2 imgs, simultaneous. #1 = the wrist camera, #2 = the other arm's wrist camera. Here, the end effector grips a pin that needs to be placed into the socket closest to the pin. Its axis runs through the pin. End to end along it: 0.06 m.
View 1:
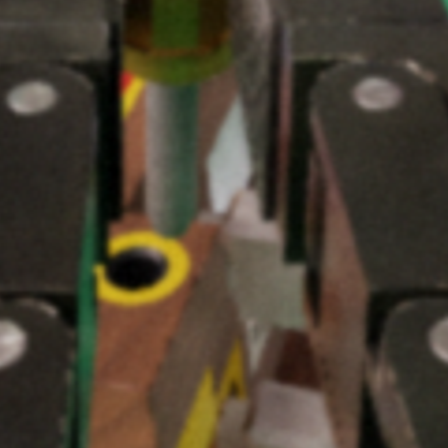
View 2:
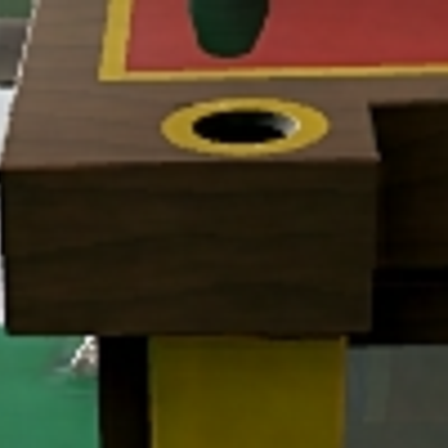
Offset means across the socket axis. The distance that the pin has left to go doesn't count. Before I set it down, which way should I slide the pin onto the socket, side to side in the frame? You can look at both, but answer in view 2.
Right
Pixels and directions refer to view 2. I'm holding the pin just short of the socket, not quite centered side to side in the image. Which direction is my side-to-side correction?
Rightward.
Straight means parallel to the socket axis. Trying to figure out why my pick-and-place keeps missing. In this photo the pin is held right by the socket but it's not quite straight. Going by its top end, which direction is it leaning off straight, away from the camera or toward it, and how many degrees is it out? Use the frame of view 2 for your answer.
Toward the camera, 6°
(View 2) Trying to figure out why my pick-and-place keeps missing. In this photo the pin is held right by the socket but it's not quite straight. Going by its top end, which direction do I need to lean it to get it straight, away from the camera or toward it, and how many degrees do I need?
Away from the camera, 6°
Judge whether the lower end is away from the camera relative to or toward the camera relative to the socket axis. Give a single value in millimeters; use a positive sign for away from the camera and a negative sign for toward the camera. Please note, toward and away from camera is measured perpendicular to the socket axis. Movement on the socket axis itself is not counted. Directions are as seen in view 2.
-5.8
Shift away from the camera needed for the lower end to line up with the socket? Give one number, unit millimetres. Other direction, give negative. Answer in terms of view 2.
+5.8
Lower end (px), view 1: (170, 229)
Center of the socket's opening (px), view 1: (136, 267)
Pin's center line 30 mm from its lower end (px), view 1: (173, 6)
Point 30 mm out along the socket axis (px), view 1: (106, 57)
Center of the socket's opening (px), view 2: (244, 126)
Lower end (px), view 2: (226, 49)
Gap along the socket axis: 7.6 mm
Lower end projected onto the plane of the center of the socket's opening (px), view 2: (225, 151)
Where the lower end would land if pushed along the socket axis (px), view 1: (177, 281)
